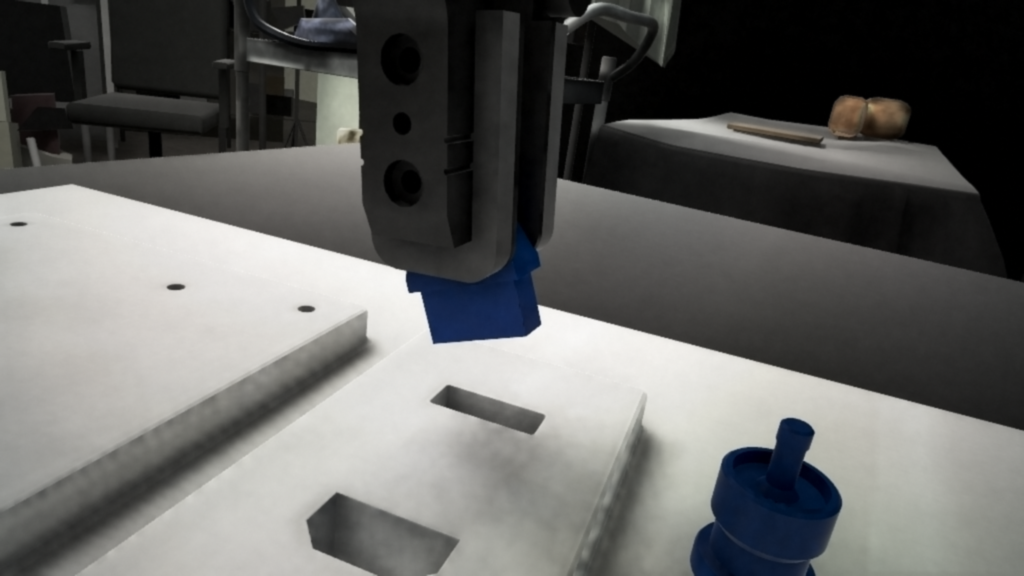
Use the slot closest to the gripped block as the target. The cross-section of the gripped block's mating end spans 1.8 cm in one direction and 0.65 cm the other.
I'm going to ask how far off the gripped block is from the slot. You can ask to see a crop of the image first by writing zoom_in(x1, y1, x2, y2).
zoom_in(360, 260, 580, 480)
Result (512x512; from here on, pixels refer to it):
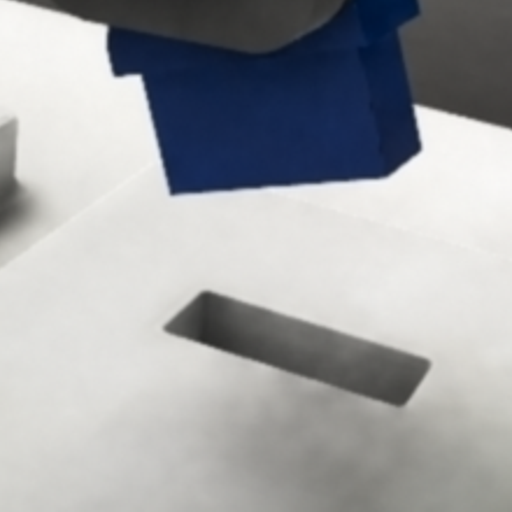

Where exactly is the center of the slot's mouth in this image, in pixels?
(298, 344)

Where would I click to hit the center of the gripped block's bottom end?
(294, 172)

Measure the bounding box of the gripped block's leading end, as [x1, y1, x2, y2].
[169, 149, 423, 195]

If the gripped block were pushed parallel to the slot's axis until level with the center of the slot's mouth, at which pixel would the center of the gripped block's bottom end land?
(273, 339)

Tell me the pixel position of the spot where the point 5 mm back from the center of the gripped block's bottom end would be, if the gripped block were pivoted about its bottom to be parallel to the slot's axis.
(303, 109)

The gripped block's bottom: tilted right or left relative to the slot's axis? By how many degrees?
20° right

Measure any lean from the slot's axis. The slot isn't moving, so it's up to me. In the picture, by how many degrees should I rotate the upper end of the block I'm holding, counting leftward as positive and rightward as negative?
-20°

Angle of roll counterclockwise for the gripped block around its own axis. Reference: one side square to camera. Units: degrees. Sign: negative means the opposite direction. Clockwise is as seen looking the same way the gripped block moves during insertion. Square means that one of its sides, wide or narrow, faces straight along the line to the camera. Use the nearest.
-31

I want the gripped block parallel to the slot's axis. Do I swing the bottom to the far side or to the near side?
Far side

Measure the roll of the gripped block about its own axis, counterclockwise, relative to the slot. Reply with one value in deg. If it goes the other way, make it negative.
-5
